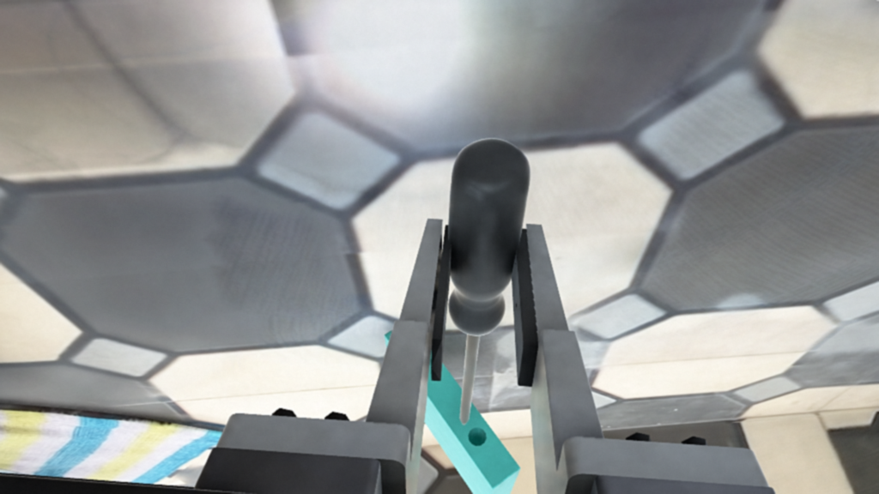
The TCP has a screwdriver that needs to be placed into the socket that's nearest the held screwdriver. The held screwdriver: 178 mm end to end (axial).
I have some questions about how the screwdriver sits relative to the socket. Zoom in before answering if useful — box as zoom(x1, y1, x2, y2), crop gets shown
zoom(410, 370, 510, 470)
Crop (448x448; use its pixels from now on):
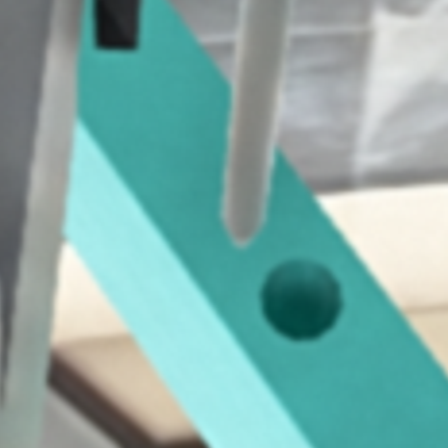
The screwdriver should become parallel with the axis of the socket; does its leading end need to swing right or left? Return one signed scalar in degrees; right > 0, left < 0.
1
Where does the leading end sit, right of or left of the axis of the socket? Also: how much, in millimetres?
7.1 mm left
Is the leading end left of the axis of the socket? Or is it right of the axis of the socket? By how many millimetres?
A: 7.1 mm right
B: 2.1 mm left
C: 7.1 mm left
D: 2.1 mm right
C
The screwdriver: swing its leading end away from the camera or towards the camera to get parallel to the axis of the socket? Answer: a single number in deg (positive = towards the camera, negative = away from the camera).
0
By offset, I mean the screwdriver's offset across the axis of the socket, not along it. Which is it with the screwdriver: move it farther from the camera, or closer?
Move it farther from the camera, 2.0 mm.
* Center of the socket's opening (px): [301, 299]
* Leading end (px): [240, 241]
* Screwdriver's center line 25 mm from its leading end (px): [249, 158]
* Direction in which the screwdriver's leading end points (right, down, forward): [0.00, 0.57, 0.82]
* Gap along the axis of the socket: 23.1 mm
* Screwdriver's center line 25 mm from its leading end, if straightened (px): [247, 159]
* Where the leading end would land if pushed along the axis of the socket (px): [235, 307]
